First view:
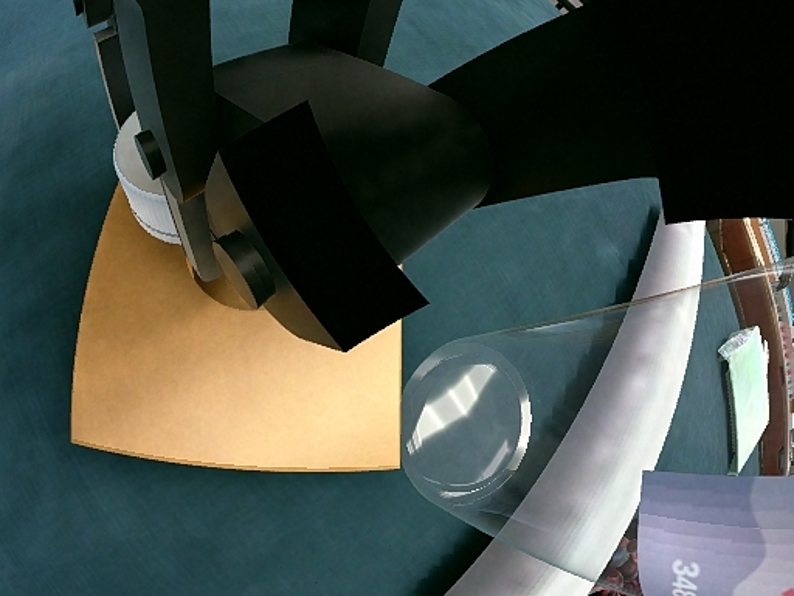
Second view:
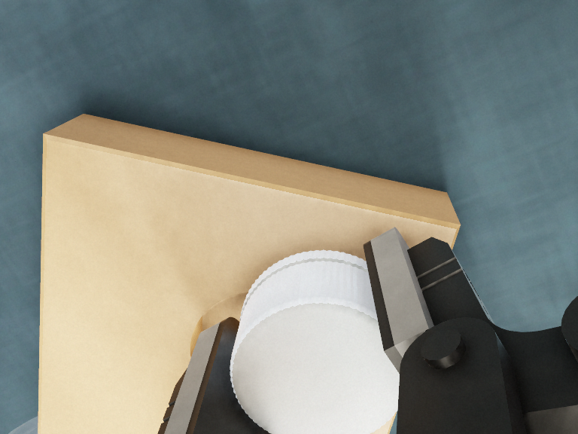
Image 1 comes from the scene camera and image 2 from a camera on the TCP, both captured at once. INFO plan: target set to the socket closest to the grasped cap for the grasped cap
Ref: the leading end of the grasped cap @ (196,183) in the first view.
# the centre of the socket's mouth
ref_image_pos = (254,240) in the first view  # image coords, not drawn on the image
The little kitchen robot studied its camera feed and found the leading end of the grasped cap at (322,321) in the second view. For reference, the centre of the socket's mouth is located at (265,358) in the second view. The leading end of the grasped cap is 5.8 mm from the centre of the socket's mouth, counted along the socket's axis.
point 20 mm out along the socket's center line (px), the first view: (257,197)
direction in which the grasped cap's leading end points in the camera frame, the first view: [-0.39, 0.32, 0.87]
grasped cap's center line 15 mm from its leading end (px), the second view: (323,369)
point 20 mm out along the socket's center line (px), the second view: (249,423)
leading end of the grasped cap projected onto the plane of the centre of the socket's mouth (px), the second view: (323,306)
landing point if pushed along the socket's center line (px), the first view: (198,196)
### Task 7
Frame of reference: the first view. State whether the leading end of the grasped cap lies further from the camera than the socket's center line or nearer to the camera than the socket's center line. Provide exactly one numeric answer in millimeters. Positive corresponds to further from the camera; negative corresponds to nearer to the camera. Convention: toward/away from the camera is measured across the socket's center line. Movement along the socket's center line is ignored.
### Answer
14.0
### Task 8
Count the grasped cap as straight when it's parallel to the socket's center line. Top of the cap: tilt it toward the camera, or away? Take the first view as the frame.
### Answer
Toward
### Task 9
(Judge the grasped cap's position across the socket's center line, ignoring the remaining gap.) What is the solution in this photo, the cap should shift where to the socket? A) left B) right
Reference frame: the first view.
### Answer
B
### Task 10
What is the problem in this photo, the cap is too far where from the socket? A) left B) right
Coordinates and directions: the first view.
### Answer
A
